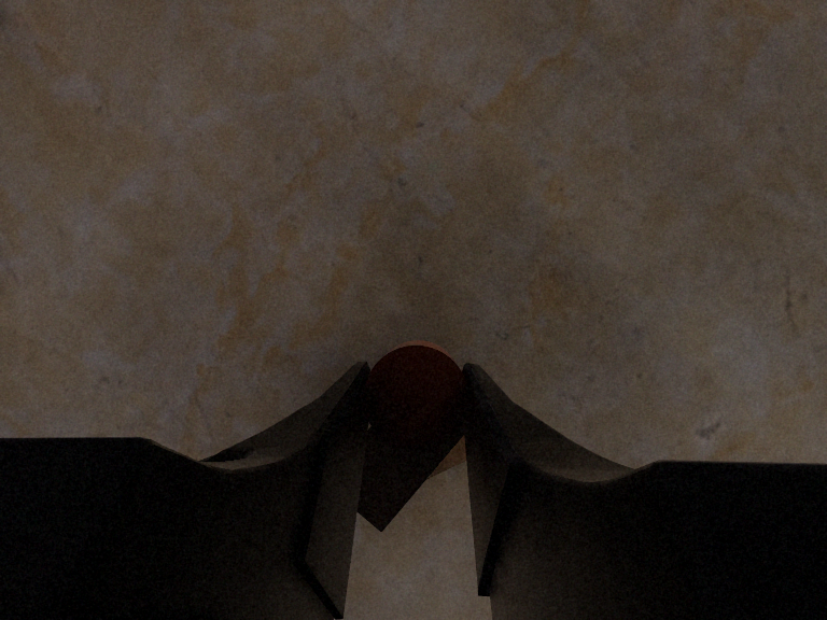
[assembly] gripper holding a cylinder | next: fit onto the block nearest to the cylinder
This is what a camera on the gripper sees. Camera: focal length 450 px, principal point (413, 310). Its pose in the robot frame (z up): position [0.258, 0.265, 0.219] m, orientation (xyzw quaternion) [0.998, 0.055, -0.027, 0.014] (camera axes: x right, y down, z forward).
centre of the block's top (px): (400, 450)
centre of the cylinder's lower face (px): (417, 383)
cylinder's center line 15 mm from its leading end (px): (417, 390)
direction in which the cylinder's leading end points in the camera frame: [0.03, 0.01, 1.00]
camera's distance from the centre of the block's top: 18.4 cm
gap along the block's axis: 19.4 mm
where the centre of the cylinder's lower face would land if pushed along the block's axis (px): (420, 373)

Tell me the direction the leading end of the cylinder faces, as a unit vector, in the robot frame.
[-0.02, -0.04, -1.00]

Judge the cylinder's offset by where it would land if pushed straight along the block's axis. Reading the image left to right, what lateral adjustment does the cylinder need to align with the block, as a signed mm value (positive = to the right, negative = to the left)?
-7.7 mm

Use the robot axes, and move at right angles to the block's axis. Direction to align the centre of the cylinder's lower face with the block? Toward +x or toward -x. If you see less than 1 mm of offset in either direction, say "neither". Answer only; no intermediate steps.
-x

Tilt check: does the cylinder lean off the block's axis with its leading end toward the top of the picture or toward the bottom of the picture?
down

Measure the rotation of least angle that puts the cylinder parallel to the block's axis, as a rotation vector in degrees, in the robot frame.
[2, -1, 0]

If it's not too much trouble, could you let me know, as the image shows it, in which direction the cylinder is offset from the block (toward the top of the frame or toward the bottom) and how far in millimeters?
Toward the top of the frame, 30.3 mm
